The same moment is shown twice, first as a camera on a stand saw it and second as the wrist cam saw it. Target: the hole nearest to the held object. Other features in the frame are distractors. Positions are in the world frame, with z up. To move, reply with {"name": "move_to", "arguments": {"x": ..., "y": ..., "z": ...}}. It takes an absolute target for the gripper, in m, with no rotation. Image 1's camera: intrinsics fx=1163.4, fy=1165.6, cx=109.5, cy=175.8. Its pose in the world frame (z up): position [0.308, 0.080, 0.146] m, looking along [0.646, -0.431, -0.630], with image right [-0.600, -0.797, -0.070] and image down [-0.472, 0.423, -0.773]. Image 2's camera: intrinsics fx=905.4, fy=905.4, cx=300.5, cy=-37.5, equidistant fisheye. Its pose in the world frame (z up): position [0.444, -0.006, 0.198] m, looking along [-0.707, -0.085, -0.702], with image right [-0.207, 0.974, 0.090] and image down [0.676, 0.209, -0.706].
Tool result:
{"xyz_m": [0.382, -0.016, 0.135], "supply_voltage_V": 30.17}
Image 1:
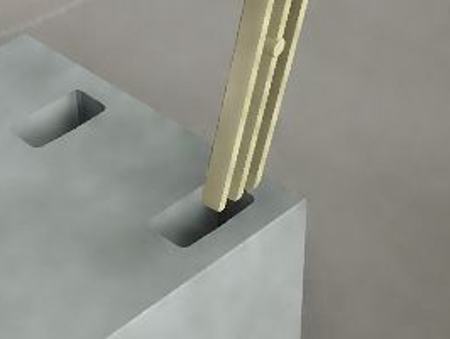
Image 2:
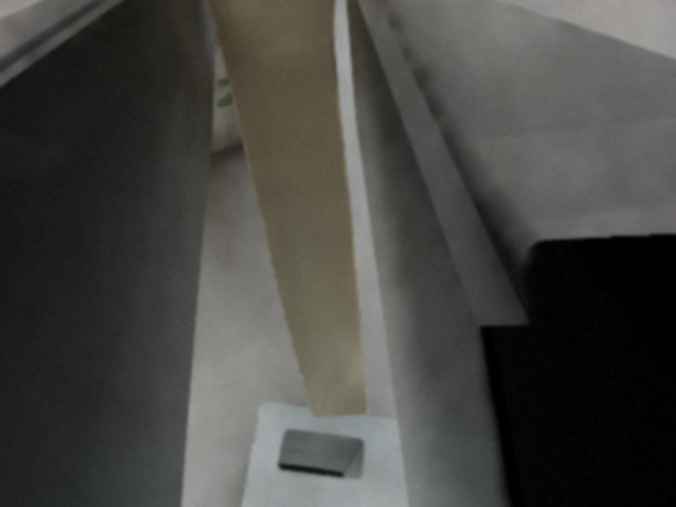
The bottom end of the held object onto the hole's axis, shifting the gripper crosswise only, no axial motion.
{"name": "move_to", "arguments": {"x": 0.389, "y": -0.017, "z": 0.135}}

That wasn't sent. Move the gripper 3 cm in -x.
{"name": "move_to", "arguments": {"x": 0.352, "y": -0.016, "z": 0.135}}
